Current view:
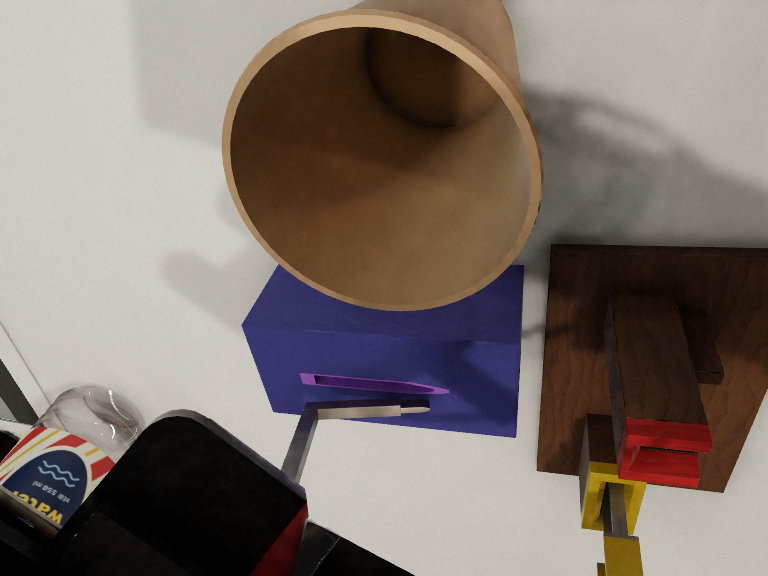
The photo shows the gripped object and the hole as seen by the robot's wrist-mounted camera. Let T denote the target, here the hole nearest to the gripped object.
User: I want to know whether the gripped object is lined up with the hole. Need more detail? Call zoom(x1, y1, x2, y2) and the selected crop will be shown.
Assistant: zoom(160, 236, 500, 576)
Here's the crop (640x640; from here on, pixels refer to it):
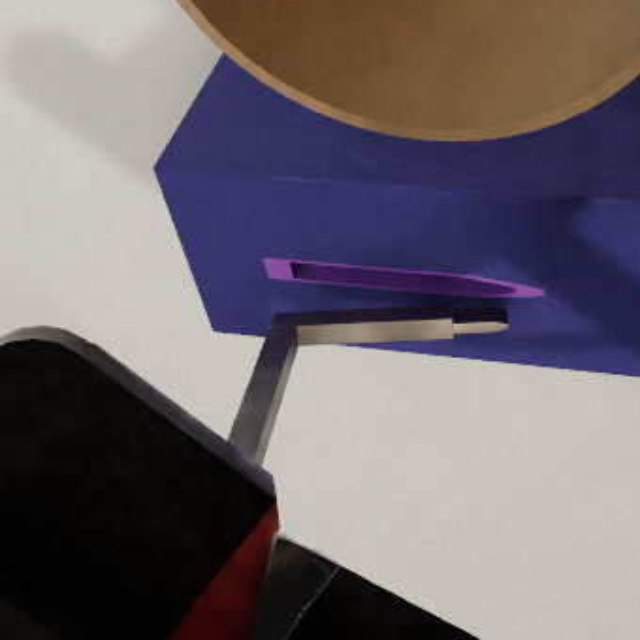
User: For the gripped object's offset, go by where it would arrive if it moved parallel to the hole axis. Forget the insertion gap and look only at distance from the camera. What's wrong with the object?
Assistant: Too far from the camera.
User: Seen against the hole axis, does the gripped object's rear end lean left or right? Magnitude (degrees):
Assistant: right, 4°
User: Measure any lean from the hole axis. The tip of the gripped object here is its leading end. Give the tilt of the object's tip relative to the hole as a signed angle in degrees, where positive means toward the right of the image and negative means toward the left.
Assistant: -4°
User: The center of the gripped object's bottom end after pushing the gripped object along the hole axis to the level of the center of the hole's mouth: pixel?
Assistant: (398, 292)
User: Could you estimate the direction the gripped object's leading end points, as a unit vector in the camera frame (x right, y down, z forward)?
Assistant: [0.03, -0.25, 0.97]
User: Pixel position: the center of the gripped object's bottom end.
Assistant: (390, 317)
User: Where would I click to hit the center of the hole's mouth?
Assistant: (400, 280)
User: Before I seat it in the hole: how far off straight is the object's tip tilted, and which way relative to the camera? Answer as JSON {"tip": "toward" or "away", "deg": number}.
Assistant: {"tip": "away", "deg": 27}
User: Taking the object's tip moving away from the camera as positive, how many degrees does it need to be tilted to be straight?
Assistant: -27°
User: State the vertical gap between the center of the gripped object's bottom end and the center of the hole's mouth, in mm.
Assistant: 7.2 mm
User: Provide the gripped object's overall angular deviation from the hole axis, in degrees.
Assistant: 27°
